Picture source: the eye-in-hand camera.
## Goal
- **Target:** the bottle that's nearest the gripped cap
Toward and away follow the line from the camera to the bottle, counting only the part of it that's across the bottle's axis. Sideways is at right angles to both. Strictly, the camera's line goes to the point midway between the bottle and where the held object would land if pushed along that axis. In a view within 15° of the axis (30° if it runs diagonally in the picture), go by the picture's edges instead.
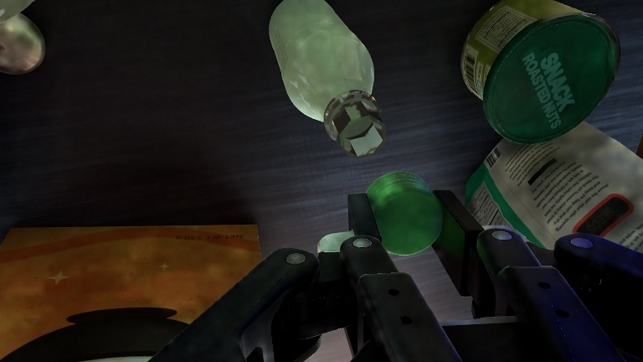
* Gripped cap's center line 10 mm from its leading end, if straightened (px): (405, 219)
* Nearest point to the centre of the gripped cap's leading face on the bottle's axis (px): (385, 178)
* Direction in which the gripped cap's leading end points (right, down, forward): [-0.06, -0.35, 0.93]
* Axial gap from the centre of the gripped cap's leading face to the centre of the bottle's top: 30.8 mm
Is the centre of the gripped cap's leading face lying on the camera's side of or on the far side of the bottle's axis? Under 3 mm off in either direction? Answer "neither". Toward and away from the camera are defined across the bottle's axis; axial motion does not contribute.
Far side
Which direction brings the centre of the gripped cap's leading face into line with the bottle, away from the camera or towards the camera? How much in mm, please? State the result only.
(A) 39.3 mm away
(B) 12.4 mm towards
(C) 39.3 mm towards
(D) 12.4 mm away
B
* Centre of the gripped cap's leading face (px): (396, 202)
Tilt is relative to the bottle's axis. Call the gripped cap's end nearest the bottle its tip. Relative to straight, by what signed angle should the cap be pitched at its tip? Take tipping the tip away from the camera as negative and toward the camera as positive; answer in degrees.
+15°
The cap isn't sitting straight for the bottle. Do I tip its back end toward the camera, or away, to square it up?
Away
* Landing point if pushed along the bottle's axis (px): (373, 160)
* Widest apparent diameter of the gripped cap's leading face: 69 px
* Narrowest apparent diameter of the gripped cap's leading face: 61 px
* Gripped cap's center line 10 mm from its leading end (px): (402, 213)
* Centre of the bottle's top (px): (363, 137)
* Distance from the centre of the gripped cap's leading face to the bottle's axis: 12.4 mm
